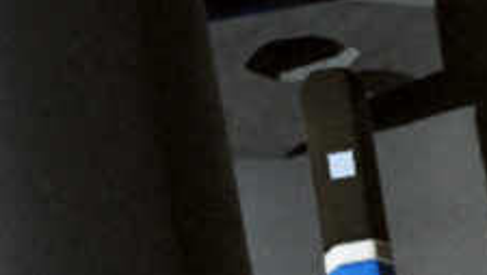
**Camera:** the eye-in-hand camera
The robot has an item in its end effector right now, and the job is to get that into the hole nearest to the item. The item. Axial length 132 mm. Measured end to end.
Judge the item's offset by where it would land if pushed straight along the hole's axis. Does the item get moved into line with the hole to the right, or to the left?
left

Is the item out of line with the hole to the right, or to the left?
right

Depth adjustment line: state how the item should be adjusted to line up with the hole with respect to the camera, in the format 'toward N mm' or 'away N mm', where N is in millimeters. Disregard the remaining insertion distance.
toward 1.6 mm

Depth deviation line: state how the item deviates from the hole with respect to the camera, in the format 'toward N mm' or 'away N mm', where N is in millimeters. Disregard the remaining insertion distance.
away 1.6 mm
